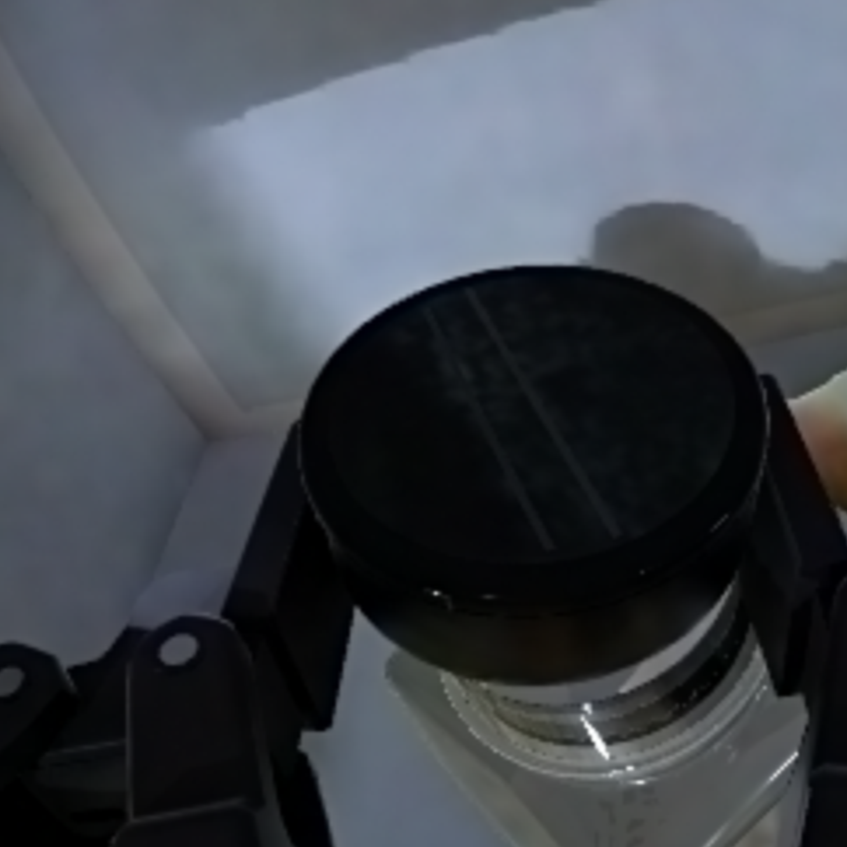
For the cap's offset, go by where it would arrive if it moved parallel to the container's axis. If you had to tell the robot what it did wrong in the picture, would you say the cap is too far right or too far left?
I'd say it's too far left.
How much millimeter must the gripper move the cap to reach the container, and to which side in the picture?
1 mm to the right
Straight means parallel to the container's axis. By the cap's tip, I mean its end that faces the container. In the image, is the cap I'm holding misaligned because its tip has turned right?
No
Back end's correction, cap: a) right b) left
b
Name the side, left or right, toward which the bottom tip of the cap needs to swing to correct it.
right
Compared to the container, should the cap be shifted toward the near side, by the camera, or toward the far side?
Toward the near side, 1 mm.
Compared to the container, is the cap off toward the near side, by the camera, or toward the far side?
Toward the far side, 1 mm.
